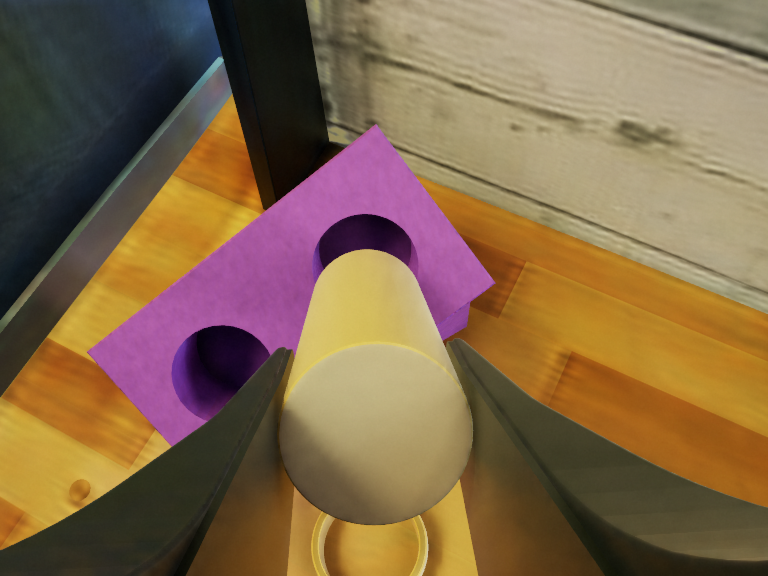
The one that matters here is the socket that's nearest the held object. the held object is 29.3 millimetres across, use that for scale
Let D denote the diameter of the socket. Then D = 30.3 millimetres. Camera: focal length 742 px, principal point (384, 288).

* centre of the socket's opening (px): (365, 267)
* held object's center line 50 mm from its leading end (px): (370, 357)
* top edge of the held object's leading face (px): (366, 248)
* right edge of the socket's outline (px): (418, 266)
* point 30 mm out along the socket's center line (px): (365, 288)
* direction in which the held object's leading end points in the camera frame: [-0.04, -0.20, 0.98]
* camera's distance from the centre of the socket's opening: 21.2 cm
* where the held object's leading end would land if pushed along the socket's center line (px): (366, 291)
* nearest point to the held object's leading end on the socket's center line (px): (365, 276)
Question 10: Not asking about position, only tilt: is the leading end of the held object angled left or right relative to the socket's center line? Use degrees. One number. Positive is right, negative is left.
-1
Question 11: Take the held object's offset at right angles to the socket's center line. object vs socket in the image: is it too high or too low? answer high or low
low
